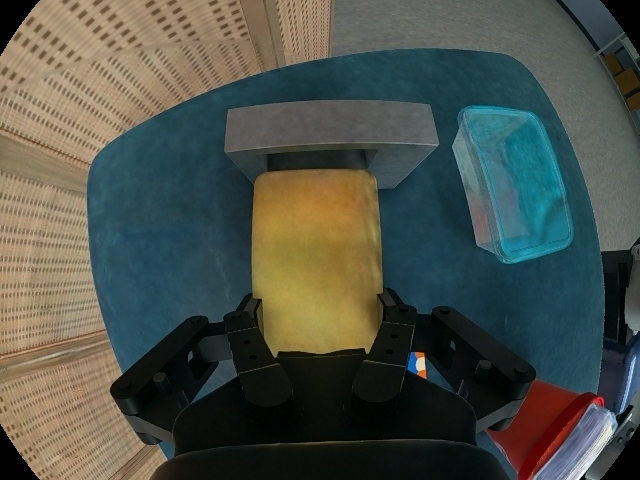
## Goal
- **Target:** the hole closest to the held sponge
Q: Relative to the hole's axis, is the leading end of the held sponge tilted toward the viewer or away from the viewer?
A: Away
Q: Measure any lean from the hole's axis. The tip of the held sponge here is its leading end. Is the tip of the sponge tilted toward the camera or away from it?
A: away
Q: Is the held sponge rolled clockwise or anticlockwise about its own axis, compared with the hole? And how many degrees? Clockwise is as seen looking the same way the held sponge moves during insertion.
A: Clockwise, 0.3°
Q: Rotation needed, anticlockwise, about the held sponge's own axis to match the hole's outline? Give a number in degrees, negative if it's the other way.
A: 0.3
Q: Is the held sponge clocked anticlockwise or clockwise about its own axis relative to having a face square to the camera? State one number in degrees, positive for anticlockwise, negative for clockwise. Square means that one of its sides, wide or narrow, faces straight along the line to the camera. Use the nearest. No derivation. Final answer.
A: 0.2
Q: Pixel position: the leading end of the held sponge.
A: (314, 179)
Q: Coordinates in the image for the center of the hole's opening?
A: (316, 161)
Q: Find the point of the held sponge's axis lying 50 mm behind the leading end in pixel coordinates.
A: (317, 259)
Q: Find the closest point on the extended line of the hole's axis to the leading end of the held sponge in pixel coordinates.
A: (317, 178)
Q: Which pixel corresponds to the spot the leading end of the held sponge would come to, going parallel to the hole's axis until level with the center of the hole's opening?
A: (313, 161)
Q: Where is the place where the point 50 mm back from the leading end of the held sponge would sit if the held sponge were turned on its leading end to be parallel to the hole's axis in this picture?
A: (318, 260)
